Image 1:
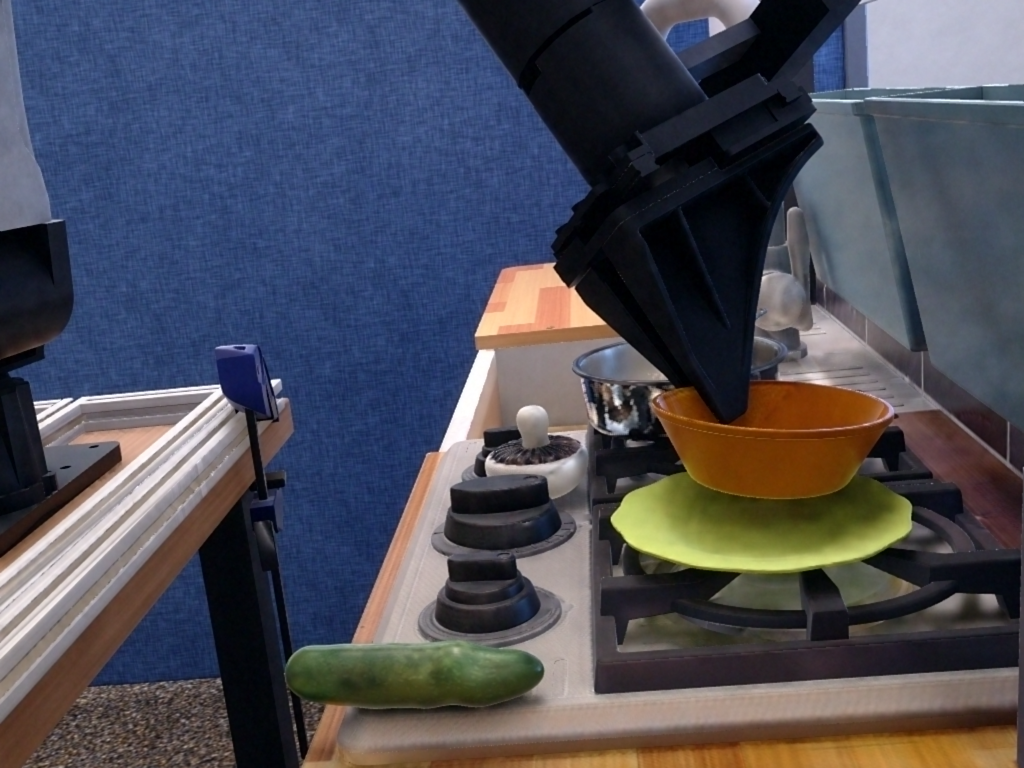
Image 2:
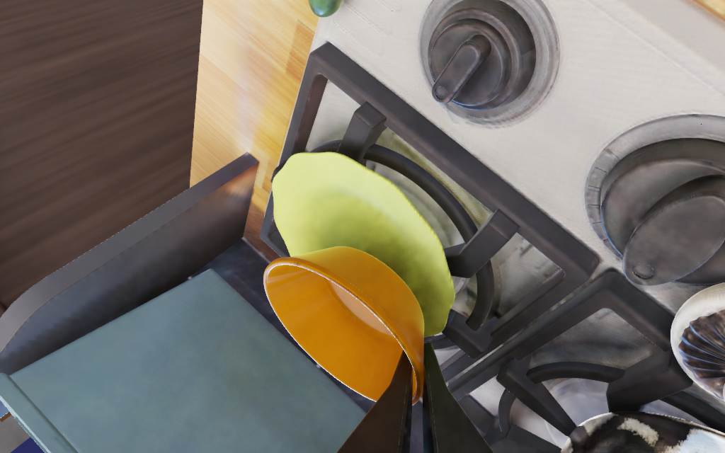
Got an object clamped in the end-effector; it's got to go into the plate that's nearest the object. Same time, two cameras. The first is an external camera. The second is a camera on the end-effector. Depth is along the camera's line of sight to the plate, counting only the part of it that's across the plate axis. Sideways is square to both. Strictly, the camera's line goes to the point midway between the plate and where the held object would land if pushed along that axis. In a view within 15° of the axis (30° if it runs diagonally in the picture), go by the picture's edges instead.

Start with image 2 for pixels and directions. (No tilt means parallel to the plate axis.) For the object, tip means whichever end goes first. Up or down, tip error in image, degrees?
Up 4°

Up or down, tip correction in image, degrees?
Down 4°

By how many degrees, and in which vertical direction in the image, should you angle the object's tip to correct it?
4° down

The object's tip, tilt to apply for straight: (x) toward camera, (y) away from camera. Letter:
y

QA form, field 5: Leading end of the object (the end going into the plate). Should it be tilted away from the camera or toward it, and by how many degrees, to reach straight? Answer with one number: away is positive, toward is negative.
6°

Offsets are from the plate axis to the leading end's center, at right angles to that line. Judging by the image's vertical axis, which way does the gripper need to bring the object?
Up

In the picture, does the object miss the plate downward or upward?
It misses downward in the picture.
